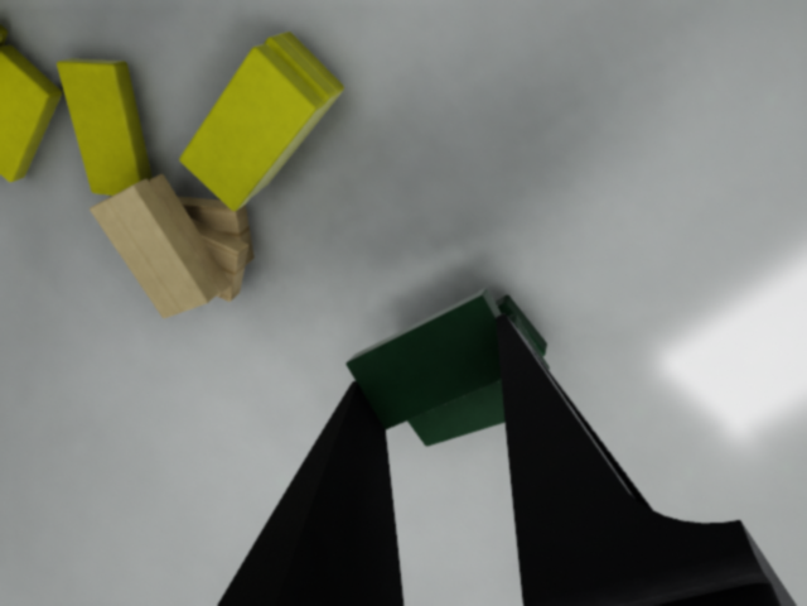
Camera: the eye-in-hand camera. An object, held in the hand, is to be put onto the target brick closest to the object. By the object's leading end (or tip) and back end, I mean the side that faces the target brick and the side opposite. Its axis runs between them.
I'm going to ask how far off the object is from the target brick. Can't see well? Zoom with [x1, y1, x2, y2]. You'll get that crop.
[180, 90, 620, 530]
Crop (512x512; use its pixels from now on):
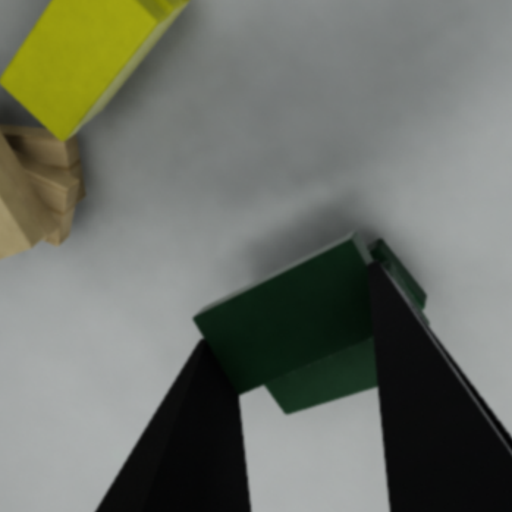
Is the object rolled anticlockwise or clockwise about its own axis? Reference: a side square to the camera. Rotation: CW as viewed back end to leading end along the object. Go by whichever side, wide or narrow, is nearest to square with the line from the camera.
clockwise
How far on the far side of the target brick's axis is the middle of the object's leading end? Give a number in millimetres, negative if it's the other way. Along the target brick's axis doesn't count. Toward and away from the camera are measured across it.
-16.6
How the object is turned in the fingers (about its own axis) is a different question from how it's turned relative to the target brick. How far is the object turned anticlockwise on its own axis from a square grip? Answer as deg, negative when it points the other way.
1
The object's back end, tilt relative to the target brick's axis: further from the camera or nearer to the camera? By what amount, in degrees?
nearer, 12 degrees
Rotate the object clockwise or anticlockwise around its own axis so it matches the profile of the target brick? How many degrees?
clockwise, 1 degree
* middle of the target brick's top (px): [331, 364]
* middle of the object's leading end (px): [299, 310]
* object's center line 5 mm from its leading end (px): [293, 318]
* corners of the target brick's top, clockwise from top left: [240, 356], [385, 301], [431, 373], [285, 417]
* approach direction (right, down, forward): [0.29, -0.48, 0.82]
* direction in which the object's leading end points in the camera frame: [0.29, -0.29, 0.91]
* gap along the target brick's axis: 6.6 mm
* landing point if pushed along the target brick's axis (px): [305, 295]
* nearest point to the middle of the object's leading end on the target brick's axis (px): [325, 381]
